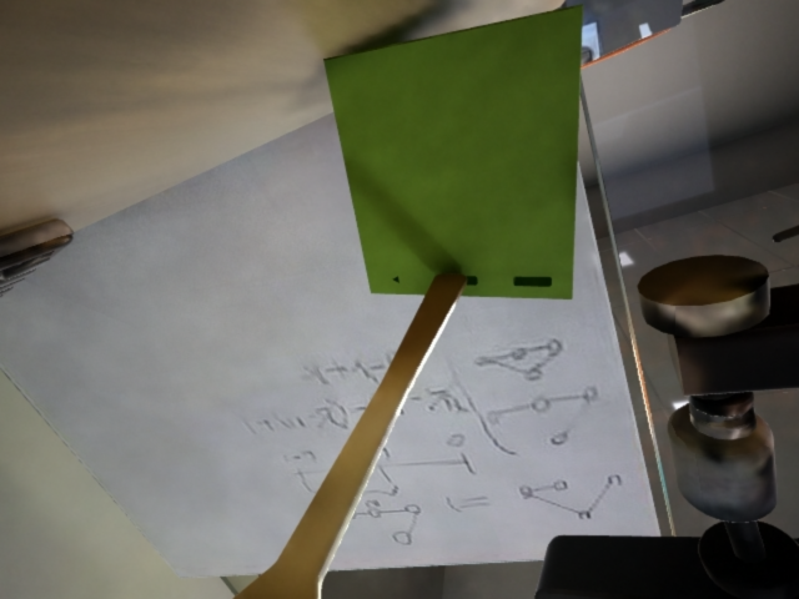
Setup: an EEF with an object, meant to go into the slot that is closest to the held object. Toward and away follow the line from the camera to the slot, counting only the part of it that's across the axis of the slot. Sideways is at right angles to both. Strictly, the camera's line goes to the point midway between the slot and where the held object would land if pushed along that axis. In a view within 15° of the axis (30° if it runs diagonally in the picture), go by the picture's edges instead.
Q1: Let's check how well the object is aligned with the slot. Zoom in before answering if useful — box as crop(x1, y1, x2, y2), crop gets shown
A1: crop(380, 250, 510, 380)
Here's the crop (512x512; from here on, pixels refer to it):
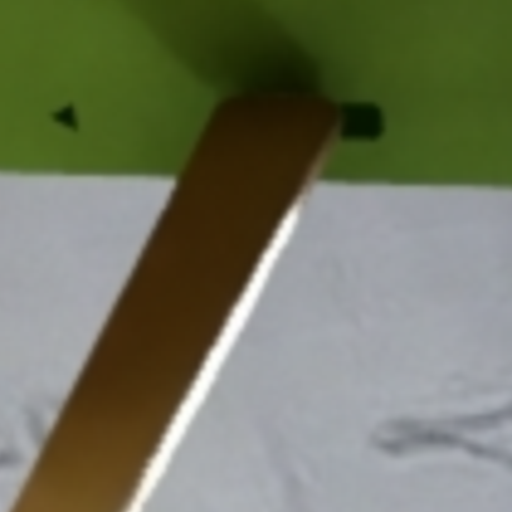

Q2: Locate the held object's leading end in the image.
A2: (284, 106)

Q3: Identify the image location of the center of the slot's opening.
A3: (315, 120)

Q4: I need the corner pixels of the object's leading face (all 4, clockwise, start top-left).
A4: (225, 89), (342, 93), (344, 123), (228, 118)

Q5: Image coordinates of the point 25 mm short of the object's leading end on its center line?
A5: (210, 249)

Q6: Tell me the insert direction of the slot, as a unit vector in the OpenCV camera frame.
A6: [0.35, -0.47, 0.81]

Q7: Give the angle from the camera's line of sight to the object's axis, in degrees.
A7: 30.3

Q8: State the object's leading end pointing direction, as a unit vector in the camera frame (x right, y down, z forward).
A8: [0.33, -0.49, 0.80]

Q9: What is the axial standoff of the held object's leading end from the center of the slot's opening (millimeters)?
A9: 1.2

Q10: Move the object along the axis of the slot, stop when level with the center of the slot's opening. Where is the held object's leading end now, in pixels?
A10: (287, 100)

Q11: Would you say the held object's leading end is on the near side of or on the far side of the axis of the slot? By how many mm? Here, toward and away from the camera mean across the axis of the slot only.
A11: 0.5 mm to the near side

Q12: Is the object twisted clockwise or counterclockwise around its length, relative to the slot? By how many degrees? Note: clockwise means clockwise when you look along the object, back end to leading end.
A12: 2.0° clockwise
